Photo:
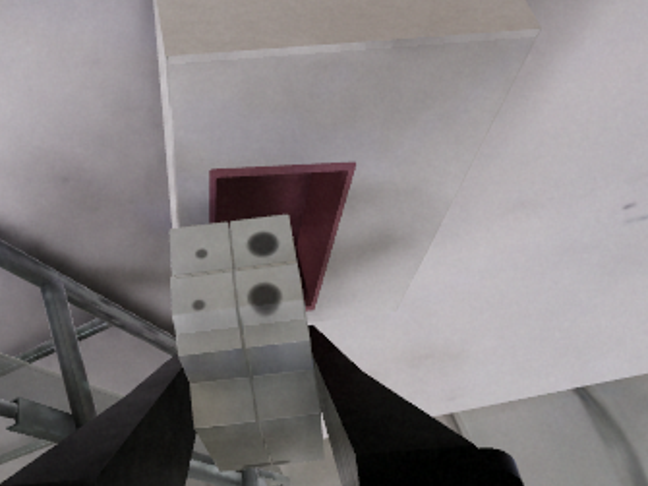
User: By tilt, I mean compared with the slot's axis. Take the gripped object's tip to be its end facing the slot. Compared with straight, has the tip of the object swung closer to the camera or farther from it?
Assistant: farther
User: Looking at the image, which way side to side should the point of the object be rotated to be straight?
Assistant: Left
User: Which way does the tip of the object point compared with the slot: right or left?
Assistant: Right
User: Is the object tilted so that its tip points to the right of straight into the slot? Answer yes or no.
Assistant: yes
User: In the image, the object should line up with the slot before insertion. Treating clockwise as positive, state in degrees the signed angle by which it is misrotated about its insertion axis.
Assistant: -10.1°
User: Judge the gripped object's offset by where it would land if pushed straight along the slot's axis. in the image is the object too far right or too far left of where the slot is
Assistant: too far left
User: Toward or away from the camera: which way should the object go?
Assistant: Away from the camera
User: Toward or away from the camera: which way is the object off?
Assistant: Toward the camera
